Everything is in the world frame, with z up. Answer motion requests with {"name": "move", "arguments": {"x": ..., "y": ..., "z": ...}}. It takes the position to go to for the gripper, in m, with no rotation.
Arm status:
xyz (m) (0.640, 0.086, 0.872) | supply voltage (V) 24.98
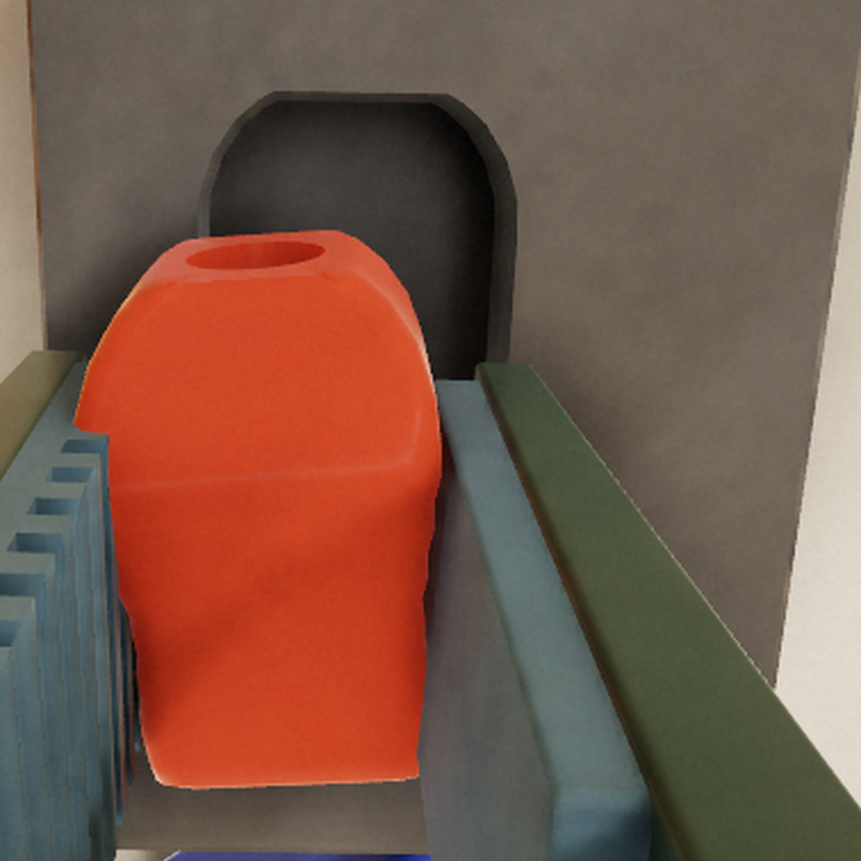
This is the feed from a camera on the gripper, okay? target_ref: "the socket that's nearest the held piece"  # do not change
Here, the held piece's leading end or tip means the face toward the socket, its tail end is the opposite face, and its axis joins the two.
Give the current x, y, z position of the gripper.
(0.640, 0.086, 0.872)

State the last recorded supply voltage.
24.98 V

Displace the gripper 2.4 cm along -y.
{"name": "move", "arguments": {"x": 0.640, "y": 0.062, "z": 0.872}}
